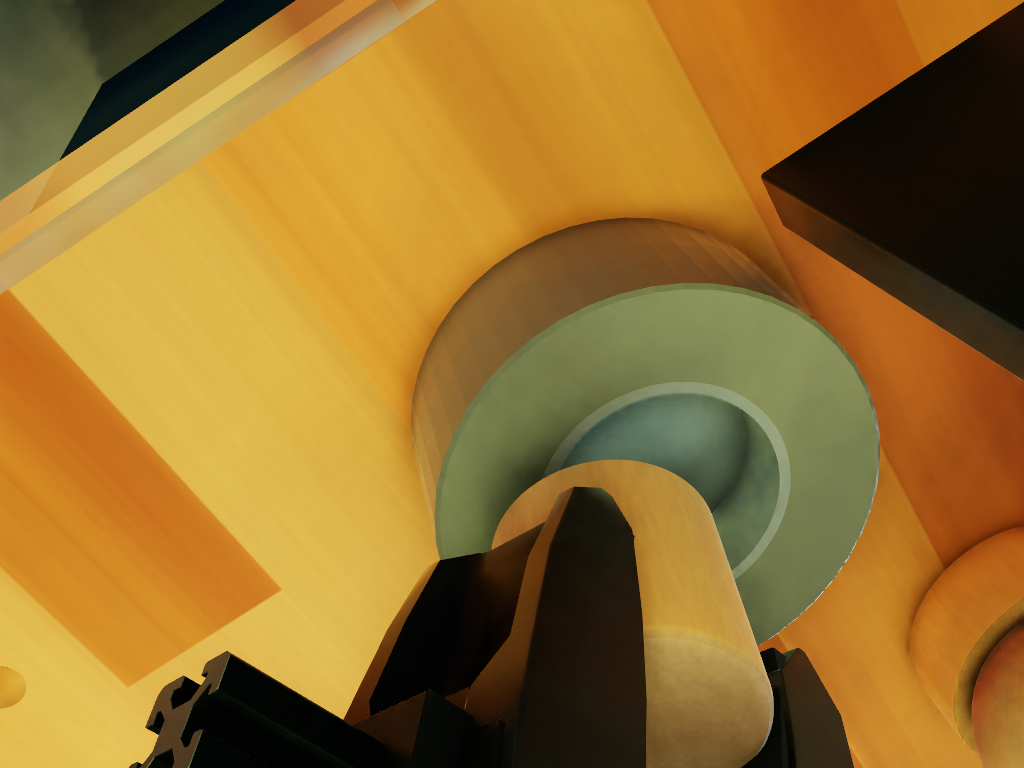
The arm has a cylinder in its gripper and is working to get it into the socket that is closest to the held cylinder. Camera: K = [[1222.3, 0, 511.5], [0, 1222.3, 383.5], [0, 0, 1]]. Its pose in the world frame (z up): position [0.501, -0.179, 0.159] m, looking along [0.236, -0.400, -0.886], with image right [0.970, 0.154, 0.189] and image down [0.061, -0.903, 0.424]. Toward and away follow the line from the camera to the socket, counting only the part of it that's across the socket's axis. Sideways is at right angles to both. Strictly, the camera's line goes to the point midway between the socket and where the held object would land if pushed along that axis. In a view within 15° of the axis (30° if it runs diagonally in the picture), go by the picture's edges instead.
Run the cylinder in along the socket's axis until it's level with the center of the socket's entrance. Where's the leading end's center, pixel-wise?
x=589, y=520
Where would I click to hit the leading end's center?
x=604, y=551
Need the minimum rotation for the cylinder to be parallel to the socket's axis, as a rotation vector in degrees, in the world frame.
[-7, 5, 0]
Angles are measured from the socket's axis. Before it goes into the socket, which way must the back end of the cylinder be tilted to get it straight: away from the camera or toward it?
The back end must be tilted 3.1° toward the camera.
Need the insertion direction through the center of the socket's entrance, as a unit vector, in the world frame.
[0.00, 0.00, -1.00]
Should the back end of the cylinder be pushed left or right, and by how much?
Right, 8.7°
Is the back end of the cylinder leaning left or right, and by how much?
Left, 8.7°
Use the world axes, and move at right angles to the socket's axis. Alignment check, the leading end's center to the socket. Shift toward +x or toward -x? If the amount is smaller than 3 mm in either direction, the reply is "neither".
+x
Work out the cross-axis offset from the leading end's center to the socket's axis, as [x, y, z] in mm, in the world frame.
[9.8, 3.2, 0.0]
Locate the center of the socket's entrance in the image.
x=664, y=501
